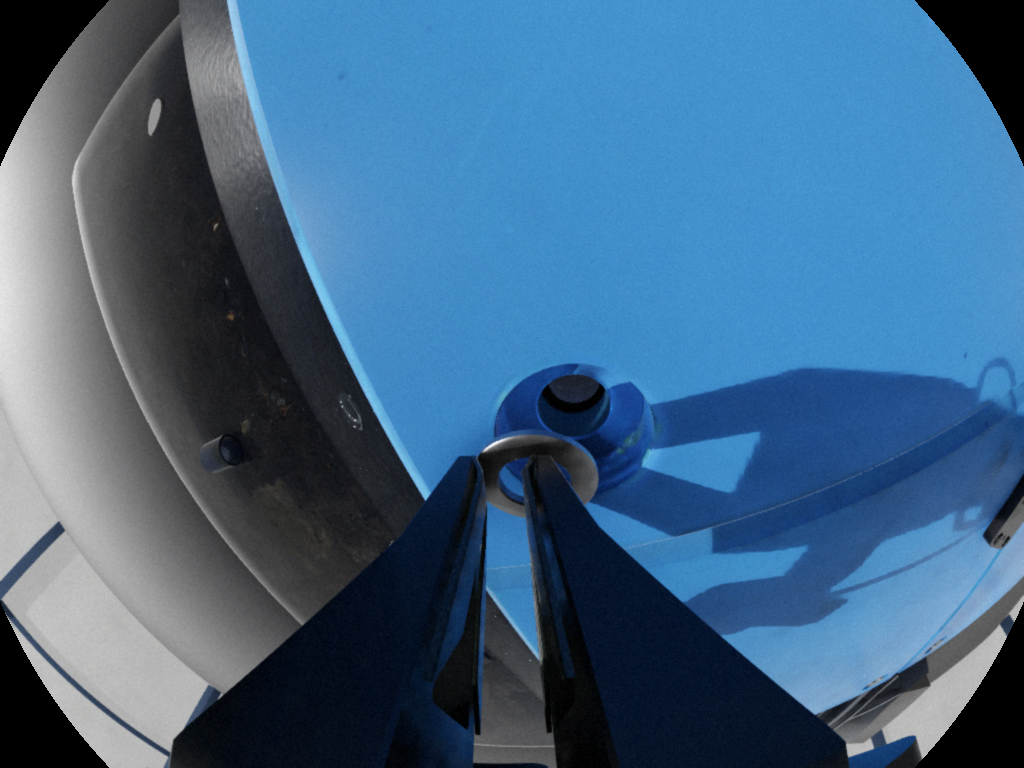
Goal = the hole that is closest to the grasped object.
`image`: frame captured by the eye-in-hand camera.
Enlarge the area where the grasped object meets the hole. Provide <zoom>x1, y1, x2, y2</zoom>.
<zoom>360, 270, 750, 660</zoom>
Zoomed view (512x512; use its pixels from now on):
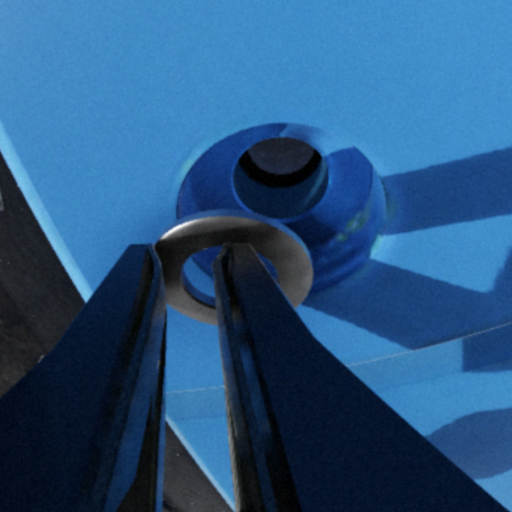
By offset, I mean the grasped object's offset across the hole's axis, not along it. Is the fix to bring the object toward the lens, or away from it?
Toward the lens, 6 mm.
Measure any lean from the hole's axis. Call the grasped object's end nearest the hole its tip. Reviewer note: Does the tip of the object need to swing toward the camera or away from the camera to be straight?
The tip needs to swing 8° away from the camera.
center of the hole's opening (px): [282, 221]
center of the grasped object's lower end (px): [230, 269]
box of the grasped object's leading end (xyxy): [149, 207, 312, 318]
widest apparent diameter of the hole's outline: 209 px
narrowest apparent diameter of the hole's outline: 173 px
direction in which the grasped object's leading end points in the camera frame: [0.12, -0.55, 0.82]
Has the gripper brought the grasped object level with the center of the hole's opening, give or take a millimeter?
no
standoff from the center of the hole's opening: 8 mm
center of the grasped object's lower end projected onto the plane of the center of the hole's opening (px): [233, 245]
